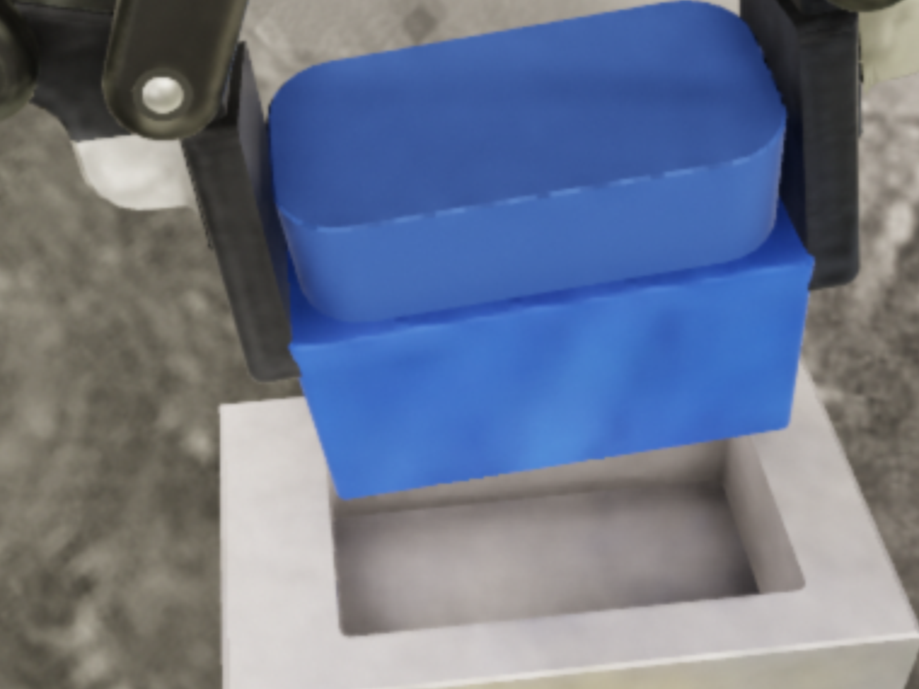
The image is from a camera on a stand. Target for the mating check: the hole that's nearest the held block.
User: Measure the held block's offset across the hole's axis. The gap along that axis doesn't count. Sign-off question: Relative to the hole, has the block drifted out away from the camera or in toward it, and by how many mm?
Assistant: Out away from the camera, 10.7 mm
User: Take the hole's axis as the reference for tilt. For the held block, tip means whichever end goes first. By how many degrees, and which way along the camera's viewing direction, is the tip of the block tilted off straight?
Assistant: 8° away from the camera
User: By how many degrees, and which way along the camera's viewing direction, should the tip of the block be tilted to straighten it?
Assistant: 8° toward the camera
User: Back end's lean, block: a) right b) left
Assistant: b
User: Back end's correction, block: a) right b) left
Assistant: a
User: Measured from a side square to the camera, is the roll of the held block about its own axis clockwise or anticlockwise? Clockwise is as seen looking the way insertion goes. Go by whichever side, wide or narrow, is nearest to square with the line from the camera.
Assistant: Anticlockwise
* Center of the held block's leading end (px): (541, 368)
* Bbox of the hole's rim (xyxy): [323, 397, 808, 638]
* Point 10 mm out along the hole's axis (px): (554, 468)
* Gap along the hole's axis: 18.7 mm
